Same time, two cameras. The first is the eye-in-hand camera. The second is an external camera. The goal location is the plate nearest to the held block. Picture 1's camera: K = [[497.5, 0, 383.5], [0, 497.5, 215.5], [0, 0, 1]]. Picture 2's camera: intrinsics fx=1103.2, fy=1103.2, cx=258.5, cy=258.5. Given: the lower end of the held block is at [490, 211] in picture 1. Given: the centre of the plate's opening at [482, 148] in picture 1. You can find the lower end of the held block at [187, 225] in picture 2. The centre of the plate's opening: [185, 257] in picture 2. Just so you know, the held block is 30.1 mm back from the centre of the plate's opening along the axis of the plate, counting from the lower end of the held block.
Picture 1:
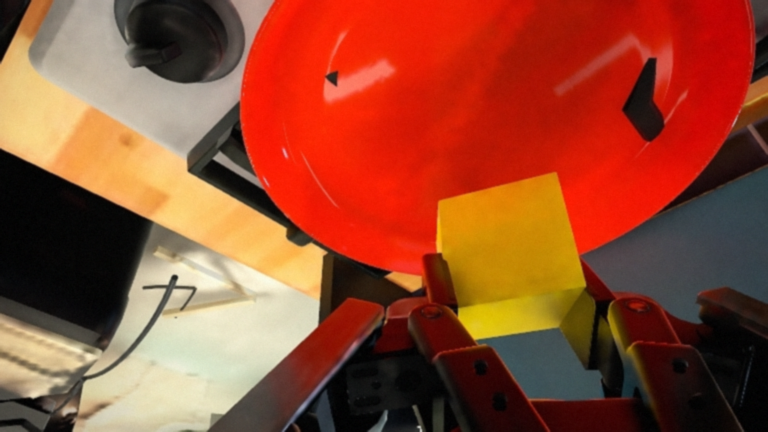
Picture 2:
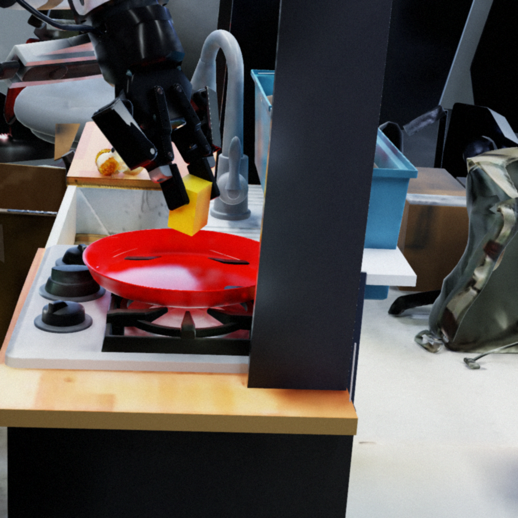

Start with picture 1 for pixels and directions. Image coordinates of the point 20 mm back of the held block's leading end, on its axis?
[498, 261]
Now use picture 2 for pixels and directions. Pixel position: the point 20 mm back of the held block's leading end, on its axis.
[190, 204]
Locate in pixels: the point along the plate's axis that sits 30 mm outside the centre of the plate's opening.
[186, 225]
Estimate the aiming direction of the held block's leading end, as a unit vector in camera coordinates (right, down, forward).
[-0.14, 0.93, 0.35]
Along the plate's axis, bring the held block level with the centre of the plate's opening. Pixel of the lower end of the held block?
[186, 257]
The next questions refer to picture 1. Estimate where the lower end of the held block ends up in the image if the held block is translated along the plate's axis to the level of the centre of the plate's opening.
[479, 152]
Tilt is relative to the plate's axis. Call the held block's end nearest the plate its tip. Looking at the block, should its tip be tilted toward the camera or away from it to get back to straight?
away
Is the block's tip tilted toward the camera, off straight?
Yes.
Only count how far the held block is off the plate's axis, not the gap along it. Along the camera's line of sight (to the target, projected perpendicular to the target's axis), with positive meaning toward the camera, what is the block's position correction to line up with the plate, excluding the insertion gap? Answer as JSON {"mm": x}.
{"mm": 1.5}
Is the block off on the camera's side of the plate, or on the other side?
the other side
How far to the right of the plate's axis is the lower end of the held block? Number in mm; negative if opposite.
-1.4
